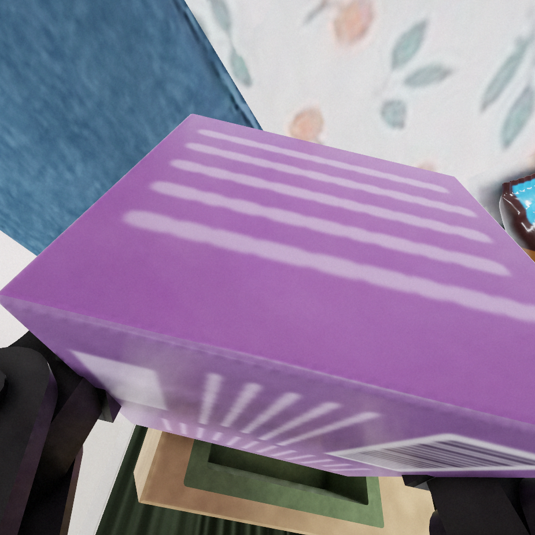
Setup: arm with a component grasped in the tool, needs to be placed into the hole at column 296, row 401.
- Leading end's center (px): (252, 357)
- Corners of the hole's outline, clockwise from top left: (239, 317), (354, 358), (368, 505), (206, 468)
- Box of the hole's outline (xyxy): [206, 317, 368, 505]
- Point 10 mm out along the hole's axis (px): (311, 400)
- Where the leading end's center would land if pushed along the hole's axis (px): (235, 365)
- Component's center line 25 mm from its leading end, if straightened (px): (290, 341)
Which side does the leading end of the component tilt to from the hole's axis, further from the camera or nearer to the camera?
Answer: Further
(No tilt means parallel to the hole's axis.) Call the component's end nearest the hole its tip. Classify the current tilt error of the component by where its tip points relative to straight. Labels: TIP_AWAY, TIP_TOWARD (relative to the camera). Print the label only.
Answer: TIP_AWAY
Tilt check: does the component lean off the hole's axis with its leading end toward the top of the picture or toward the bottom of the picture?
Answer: Down
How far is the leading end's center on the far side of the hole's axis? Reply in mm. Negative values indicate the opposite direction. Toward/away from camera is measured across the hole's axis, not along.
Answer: -24
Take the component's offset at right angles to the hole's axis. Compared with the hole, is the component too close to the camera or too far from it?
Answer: Too close
